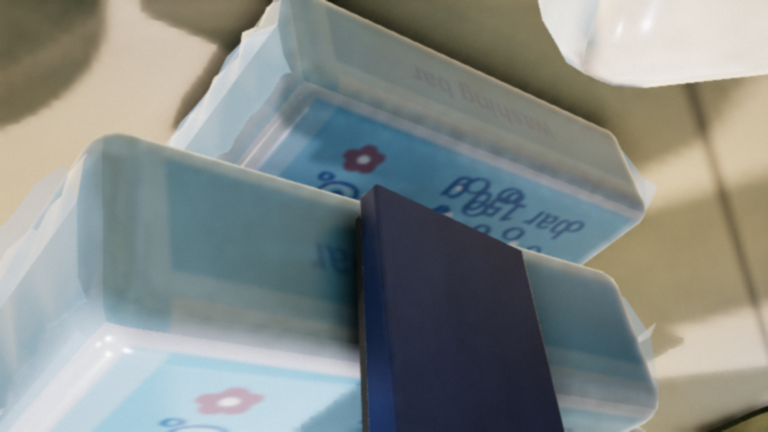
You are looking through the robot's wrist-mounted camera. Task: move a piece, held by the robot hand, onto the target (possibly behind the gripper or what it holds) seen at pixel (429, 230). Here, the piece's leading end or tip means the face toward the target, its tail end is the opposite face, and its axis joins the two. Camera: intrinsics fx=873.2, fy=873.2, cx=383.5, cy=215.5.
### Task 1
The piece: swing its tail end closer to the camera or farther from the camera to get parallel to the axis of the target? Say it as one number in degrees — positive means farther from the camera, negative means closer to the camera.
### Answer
-2.8
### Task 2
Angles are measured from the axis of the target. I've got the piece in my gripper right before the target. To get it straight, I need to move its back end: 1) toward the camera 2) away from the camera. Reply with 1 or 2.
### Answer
1
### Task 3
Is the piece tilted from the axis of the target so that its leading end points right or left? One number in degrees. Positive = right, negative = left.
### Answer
-0.1
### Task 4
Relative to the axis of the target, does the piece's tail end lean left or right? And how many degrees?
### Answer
right, 0.1°
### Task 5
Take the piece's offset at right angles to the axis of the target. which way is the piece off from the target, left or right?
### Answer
left
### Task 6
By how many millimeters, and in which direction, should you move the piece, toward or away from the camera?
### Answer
33 mm away from the camera
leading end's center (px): (320, 287)
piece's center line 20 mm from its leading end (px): (338, 400)
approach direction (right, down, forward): [-0.17, -0.79, 0.59]
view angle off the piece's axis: 60.5°
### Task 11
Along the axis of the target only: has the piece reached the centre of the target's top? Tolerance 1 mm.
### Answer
no
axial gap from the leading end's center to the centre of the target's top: 29 mm
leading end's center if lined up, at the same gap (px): (459, 350)
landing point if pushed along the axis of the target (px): (299, 154)
